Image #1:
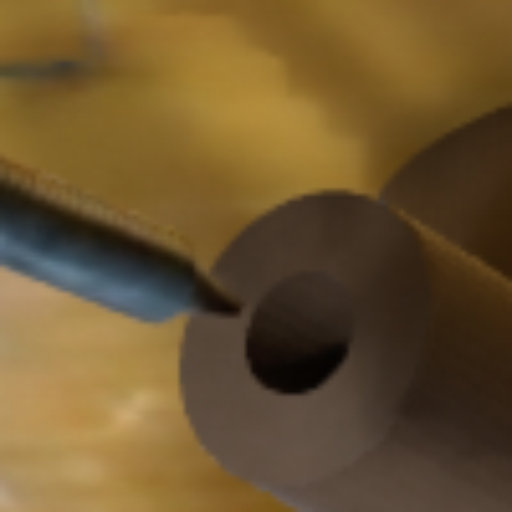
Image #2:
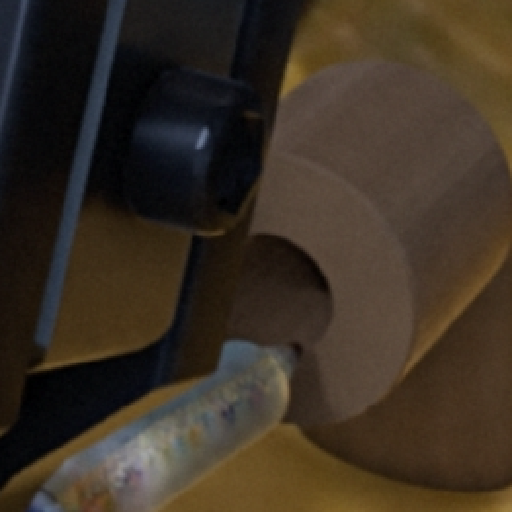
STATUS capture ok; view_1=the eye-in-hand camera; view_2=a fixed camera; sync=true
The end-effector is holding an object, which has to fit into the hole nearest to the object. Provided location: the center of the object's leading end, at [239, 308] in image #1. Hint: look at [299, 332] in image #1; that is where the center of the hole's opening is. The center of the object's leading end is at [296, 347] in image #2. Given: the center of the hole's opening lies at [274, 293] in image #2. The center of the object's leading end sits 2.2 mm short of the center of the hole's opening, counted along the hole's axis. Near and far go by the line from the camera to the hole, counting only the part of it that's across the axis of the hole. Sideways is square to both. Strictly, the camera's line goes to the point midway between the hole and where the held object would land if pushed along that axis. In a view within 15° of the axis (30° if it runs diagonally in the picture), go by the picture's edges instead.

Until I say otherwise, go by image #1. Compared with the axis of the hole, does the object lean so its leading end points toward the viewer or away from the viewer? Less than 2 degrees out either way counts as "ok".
away

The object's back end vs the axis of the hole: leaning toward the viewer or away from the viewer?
toward

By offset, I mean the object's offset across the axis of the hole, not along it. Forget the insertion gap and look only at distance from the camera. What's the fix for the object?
Move it toward the camera.

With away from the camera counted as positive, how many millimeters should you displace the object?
-3.9 mm

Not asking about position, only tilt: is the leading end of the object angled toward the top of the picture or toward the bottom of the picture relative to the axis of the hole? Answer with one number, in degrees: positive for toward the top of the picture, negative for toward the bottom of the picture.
6

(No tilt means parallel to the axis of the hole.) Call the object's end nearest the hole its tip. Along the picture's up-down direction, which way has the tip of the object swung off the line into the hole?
Upward
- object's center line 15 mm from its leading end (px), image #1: [97, 253]
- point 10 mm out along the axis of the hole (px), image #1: [206, 278]
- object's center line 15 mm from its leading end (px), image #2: [205, 421]
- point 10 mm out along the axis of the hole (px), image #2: [209, 352]
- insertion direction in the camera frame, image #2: [0.24, -0.39, 0.89]
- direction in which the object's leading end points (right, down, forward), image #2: [0.19, -0.28, 0.94]
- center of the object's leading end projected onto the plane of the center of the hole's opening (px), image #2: [309, 335]
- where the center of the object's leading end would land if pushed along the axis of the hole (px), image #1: [259, 320]
